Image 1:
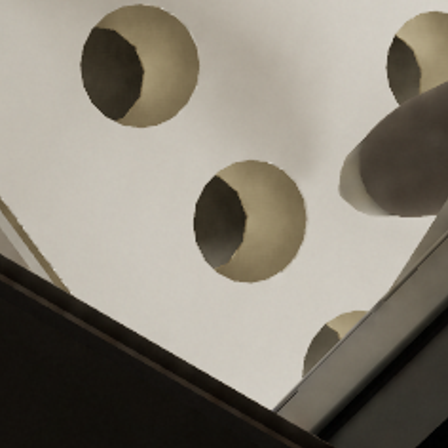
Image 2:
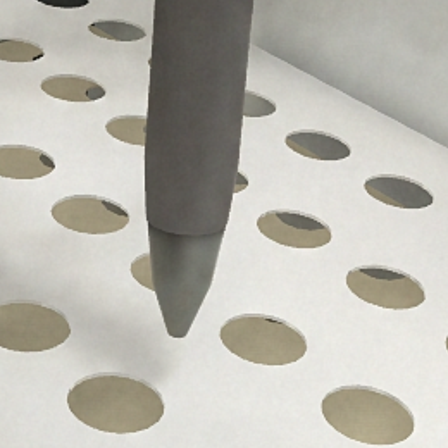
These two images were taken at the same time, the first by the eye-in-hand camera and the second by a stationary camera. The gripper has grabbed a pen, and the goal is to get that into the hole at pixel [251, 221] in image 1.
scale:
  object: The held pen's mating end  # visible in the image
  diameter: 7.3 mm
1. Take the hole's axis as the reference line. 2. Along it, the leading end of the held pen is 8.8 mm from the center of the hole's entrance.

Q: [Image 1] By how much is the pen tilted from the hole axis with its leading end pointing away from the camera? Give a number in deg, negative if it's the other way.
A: 3

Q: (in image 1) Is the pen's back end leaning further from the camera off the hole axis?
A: no

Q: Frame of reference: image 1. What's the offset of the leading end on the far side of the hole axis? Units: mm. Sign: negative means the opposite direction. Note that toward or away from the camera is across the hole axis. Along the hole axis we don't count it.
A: 6.6

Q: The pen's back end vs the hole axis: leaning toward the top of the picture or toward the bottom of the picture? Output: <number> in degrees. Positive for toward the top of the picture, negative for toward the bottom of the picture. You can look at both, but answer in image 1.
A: 7

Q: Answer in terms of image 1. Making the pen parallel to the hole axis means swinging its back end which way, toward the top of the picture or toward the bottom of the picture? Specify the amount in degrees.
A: down, 7°
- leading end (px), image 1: [350, 189]
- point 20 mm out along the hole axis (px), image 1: [333, 217]
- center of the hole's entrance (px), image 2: [116, 402]
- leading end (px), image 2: [177, 333]
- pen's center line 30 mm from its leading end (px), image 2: [196, 93]
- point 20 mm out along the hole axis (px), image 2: [135, 262]
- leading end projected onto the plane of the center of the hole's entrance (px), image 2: [167, 391]
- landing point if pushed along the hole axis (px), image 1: [314, 192]
